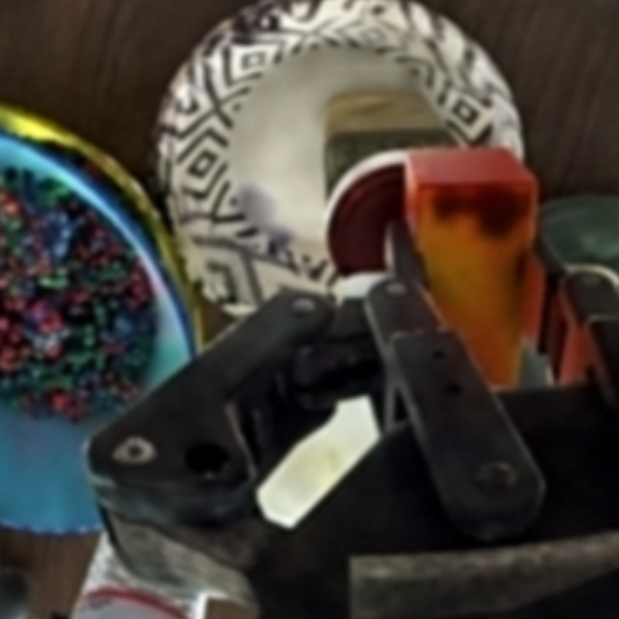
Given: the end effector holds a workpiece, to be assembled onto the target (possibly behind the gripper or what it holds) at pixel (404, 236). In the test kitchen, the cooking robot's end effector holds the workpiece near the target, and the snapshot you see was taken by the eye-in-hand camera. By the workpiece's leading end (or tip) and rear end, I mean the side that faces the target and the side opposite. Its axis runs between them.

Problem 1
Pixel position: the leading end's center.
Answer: (454, 247)
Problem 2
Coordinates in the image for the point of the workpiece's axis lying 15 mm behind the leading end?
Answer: (462, 271)
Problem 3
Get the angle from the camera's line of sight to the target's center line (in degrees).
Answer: 25
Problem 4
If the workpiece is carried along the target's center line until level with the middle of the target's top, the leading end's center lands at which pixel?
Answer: (453, 245)
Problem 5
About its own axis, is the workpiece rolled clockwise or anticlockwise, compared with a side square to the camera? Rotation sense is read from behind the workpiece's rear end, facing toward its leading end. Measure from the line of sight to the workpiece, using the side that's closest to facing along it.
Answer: clockwise
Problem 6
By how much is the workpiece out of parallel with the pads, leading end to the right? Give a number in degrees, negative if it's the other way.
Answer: 0
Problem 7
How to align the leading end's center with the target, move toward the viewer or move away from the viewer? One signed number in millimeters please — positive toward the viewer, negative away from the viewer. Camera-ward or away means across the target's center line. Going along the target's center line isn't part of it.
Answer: 7.6
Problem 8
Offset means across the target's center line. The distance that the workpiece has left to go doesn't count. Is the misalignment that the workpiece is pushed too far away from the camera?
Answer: Yes
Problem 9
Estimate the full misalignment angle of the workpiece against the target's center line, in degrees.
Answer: 1
